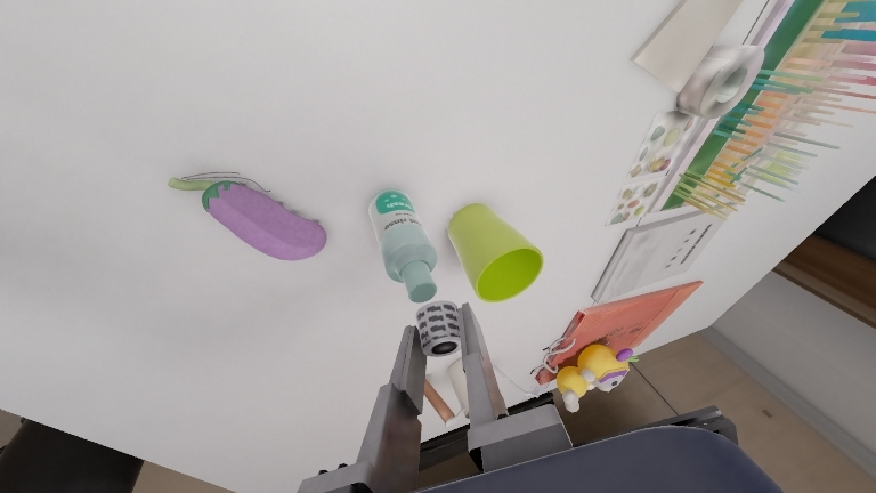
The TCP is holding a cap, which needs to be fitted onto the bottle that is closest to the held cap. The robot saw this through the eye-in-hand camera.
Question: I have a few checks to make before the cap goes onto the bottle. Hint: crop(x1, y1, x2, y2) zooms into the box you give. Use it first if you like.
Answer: crop(360, 250, 480, 370)
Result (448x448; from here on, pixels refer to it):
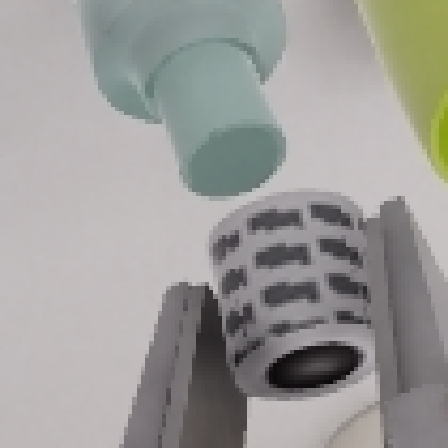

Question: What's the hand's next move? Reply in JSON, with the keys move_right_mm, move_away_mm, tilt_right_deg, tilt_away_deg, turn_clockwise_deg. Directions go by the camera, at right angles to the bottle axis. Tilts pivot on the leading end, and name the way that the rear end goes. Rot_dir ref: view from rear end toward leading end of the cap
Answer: {"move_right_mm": -3.6, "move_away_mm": -1.9, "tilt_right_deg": 8, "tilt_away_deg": -3, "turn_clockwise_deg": 0}

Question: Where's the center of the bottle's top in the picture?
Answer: x=234, y=161

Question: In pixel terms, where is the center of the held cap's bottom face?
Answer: x=286, y=236

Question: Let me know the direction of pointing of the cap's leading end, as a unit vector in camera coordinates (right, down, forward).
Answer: [-0.19, -0.70, 0.69]

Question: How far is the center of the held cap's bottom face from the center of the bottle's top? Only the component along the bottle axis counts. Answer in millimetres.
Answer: 17.7 mm

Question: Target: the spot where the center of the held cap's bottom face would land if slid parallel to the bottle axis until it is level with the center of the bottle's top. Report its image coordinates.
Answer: x=255, y=159

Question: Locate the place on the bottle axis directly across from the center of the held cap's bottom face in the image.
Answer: x=264, y=238
